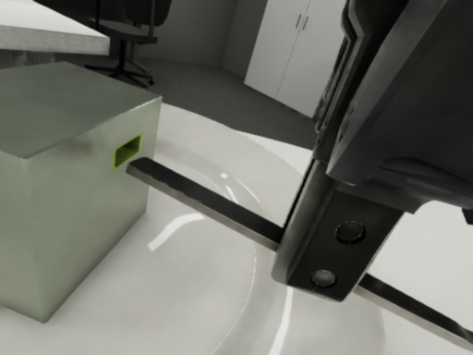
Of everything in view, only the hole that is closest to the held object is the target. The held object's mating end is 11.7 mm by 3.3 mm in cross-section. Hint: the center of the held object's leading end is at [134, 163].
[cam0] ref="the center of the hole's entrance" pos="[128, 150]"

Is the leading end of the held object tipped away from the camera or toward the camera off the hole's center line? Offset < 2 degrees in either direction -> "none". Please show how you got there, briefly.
Leading end at [134, 163]
50 mm back along its center line: [272, 236]
If it were straight, that would be at [280, 217]
The difference has a component of 0.1 px toward the camera
At about 0.5 px/mm, that's 0.1 / 0.5 = 0.2 mm
Its back end leans asin(0.2 / 50) = 0° that way
Answer: none
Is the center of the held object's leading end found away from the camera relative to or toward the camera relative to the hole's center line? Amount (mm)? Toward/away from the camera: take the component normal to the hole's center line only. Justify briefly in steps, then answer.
Leading end at [134, 163], hole at [128, 150]
Gap along the axis ≈ 7.9 mm
Pushed straight in, it lands at [112, 155]
Its miss has a component of 12.9 px toward the camera
Scale that way ≈ 1.39 px/mm
Offset = 12.9 / 1.39 = 9.3 mm
Answer: toward, 9.3 mm
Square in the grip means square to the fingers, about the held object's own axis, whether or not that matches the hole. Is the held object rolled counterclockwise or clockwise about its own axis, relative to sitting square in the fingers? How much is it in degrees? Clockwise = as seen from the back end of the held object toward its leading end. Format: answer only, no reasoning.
clockwise, 9 degrees
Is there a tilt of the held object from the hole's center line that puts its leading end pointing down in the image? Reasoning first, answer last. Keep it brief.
Leading end at [134, 163]
50 mm back along its center line: [272, 236]
If it were straight, that would be at [280, 217]
The difference has a component of 20.3 px down in the image
At about 3.21 px/mm, that's 20.3 / 3.21 = 6.3 mm
Its back end leans asin(6.3 / 50) = 7° that way, so its leading end points up in the image
Answer: no
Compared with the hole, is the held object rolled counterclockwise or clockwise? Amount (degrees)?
clockwise, 10 degrees
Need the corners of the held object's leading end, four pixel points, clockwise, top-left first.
[125, 163], [145, 155], [142, 163], [123, 172]
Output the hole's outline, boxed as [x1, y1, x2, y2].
[114, 134, 140, 168]
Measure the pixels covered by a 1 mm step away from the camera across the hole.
1.3
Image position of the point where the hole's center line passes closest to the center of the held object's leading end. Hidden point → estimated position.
[148, 158]
